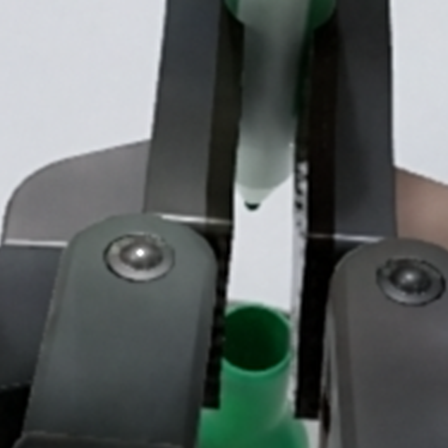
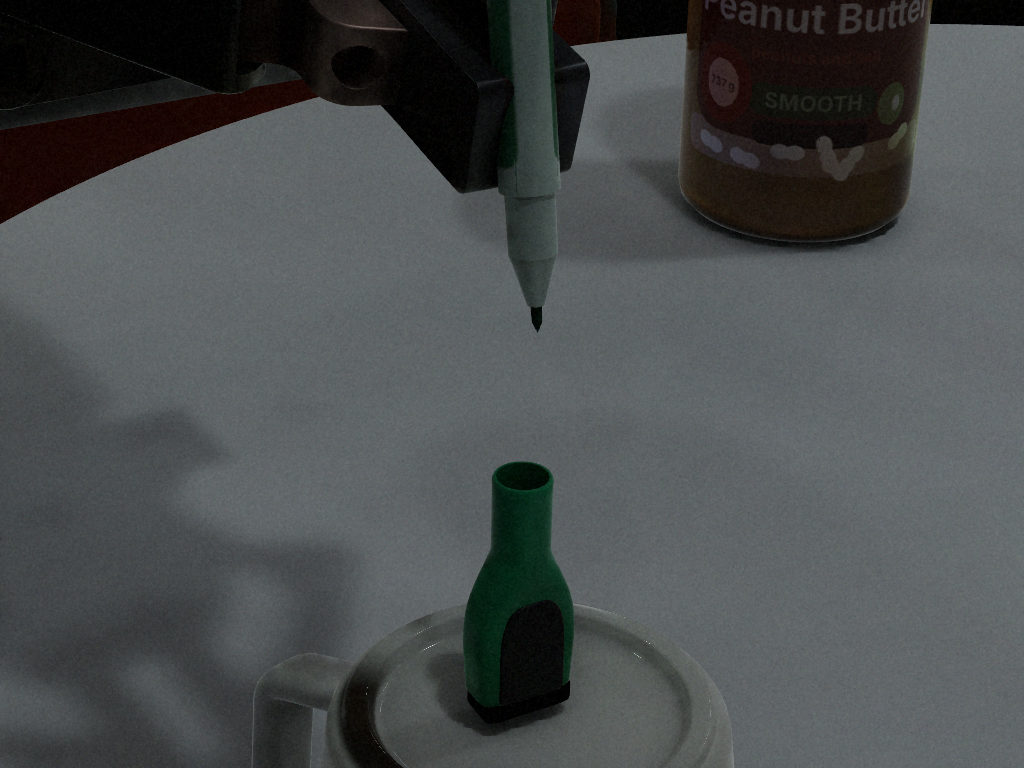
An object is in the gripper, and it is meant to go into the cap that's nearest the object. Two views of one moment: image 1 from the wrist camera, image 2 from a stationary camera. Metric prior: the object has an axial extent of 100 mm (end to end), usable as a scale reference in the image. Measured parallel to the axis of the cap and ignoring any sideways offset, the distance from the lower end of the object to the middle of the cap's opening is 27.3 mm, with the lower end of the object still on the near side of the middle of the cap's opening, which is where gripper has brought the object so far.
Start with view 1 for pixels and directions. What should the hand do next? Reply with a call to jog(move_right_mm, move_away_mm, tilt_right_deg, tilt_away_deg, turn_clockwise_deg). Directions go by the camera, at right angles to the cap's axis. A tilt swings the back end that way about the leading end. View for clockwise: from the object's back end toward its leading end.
jog(2.3, 0.4, 0, 10, 0)
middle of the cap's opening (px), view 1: (253, 339)
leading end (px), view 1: (251, 211)
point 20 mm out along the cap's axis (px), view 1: (266, 248)
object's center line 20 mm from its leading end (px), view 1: (262, 128)
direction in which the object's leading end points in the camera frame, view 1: [-0.08, 0.50, 0.86]
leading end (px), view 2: (537, 333)
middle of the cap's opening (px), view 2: (522, 476)
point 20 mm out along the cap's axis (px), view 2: (525, 375)
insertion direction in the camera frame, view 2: [-0.02, 0.88, 0.48]
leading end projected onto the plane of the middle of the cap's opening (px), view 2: (533, 472)
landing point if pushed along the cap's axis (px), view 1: (234, 339)
